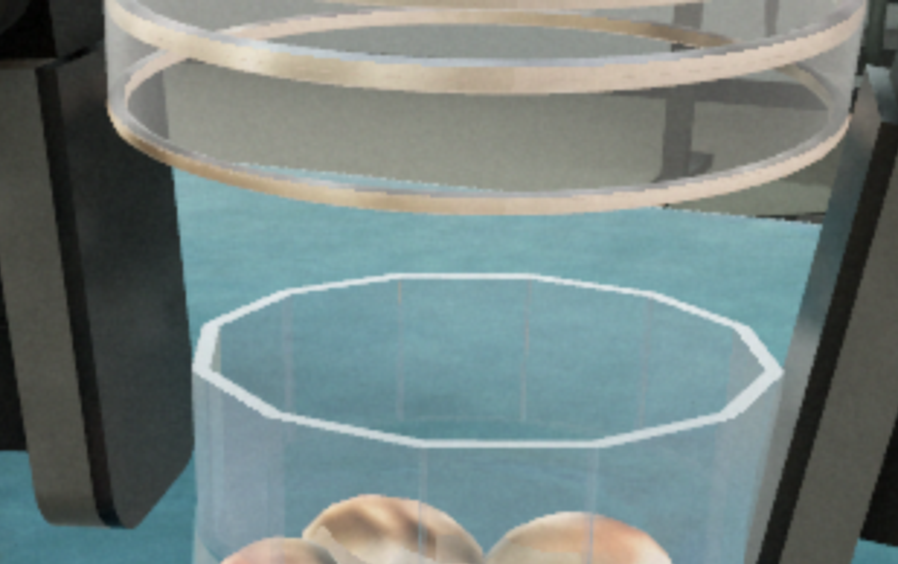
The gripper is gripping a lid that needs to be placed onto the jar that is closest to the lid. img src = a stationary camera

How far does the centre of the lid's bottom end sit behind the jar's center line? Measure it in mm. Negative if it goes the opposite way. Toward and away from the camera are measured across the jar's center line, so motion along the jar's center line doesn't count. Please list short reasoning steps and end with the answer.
Lower end at (476, 102), jar at (483, 347)
Gap along the axis ≈ 20.7 mm
Pushed straight on, it lands at (467, 364)
Its miss has a component of 17.4 px toward the viewer
Scale that way ≈ 3.66 px/mm
Offset = 17.4 / 3.66 = 4.8 mm
Answer: -4.8
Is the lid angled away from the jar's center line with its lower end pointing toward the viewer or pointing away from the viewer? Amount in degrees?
Away, 5 degrees
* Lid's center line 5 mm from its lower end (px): (477, 34)
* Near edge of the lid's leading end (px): (470, 218)
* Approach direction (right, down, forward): [-0.02, 0.91, 0.42]
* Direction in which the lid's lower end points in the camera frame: [-0.01, 0.86, 0.51]
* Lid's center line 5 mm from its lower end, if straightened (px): (478, 32)
